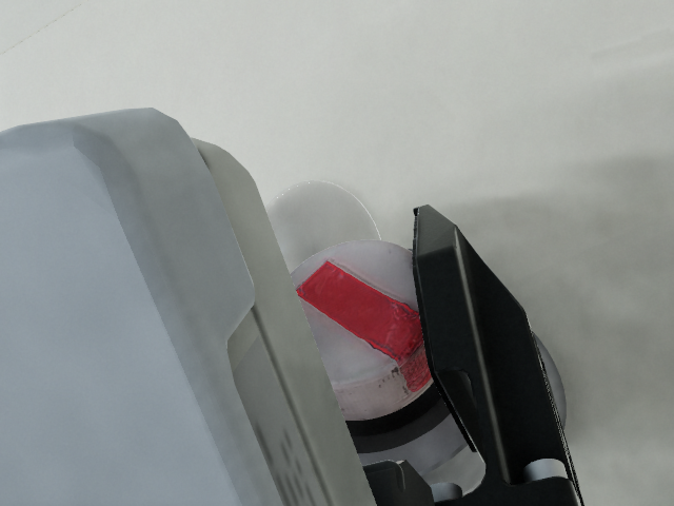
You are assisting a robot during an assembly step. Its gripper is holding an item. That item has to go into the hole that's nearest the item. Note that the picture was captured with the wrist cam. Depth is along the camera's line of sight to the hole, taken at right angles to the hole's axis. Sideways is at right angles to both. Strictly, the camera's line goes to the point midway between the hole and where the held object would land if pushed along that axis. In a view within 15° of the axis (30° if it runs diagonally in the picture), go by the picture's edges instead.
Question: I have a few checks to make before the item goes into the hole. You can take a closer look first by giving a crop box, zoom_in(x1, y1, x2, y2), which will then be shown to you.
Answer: zoom_in(230, 200, 520, 490)
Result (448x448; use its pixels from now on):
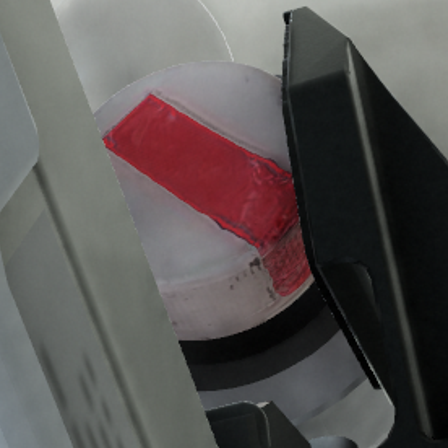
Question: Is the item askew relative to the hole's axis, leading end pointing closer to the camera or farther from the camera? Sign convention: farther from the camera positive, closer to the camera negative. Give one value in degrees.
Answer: -1
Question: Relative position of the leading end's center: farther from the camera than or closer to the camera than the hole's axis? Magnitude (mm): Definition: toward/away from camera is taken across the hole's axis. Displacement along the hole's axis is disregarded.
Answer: closer, 2 mm
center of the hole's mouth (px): (218, 237)
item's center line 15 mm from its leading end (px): (180, 160)
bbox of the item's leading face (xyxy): [86, 115, 342, 341]
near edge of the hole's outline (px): (275, 347)
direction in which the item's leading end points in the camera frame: [0.31, 0.63, 0.71]
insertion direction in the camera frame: [0.30, 0.62, 0.72]
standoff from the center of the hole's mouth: 8 mm
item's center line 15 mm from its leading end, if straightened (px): (180, 162)
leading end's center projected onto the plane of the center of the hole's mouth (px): (224, 246)
